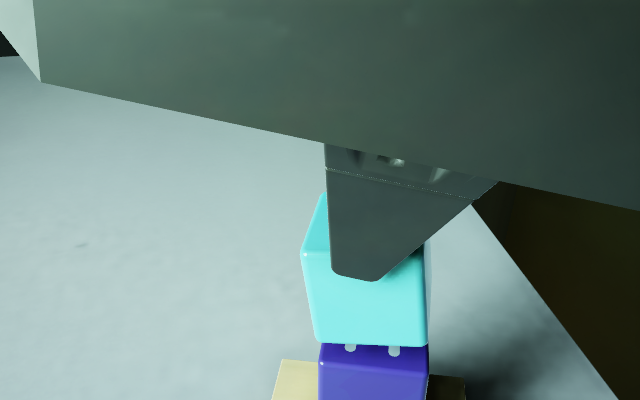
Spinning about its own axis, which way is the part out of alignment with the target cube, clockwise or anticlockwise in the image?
It's out clockwise.
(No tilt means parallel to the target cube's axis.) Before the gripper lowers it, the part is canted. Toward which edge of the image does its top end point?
Left
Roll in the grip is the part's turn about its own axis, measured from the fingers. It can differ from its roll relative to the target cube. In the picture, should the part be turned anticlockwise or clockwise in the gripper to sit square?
anticlockwise
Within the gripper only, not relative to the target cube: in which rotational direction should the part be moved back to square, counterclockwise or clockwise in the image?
Counterclockwise
